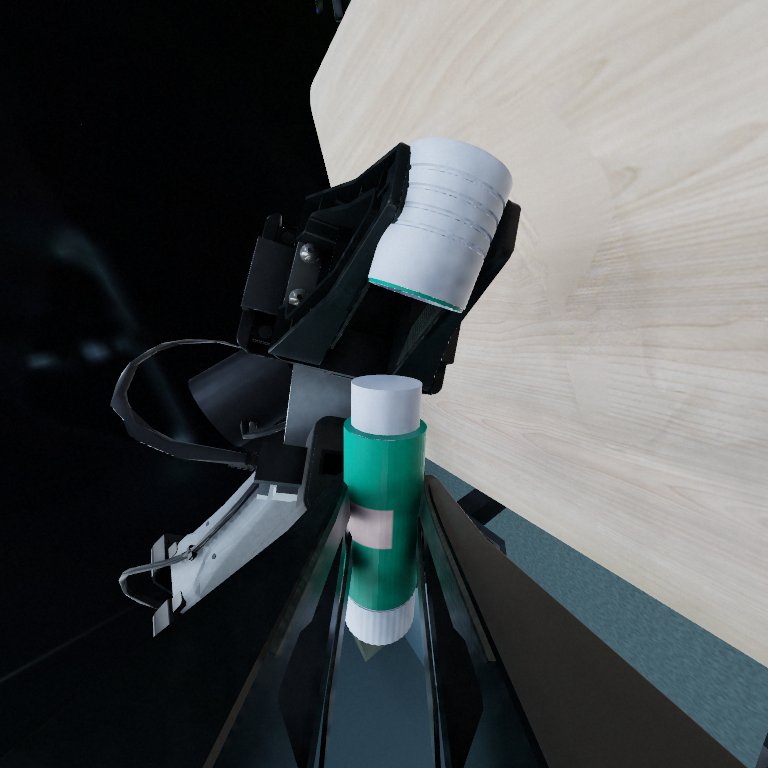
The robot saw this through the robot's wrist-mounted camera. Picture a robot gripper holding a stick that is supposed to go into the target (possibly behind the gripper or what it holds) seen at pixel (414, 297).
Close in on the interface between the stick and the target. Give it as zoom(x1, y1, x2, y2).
zoom(150, 190, 530, 570)
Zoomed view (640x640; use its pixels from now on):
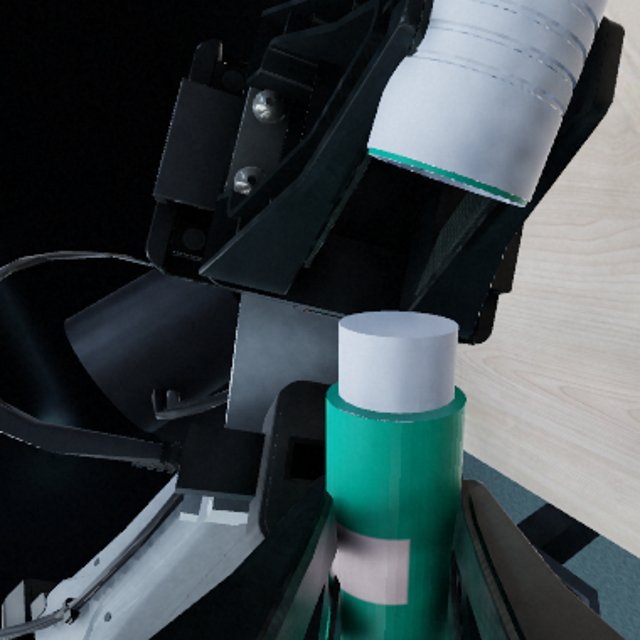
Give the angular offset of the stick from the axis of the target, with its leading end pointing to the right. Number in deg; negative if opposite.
-17
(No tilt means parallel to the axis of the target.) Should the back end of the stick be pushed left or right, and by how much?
Left, 17°
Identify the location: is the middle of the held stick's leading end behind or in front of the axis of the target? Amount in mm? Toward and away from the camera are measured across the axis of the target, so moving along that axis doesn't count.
Hard to tell from this view: somewhere between 21.0 mm in front and 9.0 mm behind. I'd look again from closer, or from another side.
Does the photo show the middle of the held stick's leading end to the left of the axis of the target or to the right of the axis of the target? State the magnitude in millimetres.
right, 0.2 mm
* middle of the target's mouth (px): (446, 180)
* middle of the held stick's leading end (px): (398, 323)
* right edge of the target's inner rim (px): (515, 204)
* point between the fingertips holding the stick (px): (394, 508)
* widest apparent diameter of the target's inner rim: 146 px
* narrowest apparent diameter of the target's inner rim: 5 px
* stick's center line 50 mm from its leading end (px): (390, 581)
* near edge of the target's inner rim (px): (447, 177)
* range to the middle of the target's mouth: 7.9 cm
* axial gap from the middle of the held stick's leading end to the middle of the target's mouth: 23.9 mm
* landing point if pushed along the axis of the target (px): (447, 182)
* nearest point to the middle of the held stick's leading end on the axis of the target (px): (395, 329)
